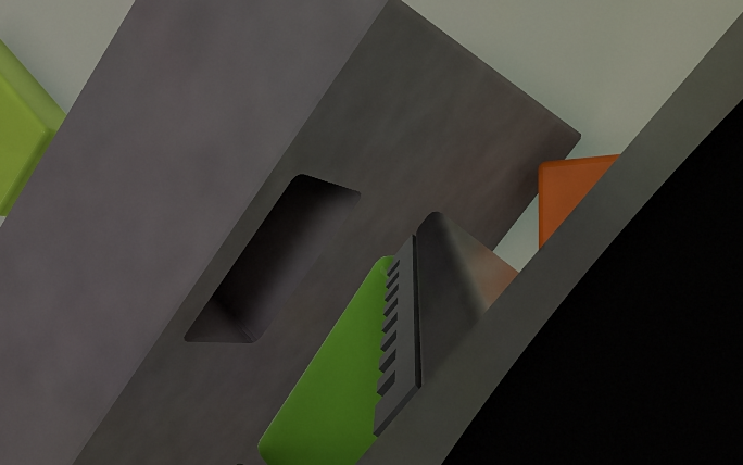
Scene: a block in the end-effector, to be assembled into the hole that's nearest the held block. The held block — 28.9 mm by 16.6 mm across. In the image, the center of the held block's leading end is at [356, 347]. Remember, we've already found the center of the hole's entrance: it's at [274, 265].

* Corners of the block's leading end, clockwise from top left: [378, 249], [463, 247], [340, 423], [248, 449]
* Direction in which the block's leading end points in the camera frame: [-0.63, -0.64, 0.45]
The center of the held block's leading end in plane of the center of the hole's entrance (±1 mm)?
No
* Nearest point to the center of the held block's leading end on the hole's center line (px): [390, 387]
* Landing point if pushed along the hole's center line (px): [228, 212]
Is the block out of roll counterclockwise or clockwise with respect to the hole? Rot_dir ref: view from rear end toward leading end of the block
Counterclockwise
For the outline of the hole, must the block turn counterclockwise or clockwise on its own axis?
Clockwise
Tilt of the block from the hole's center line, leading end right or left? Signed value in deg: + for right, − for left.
+1.2
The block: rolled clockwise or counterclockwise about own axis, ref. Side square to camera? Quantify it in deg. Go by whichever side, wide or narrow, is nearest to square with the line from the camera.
Counterclockwise, 31.2°
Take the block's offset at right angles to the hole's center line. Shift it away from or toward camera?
Away
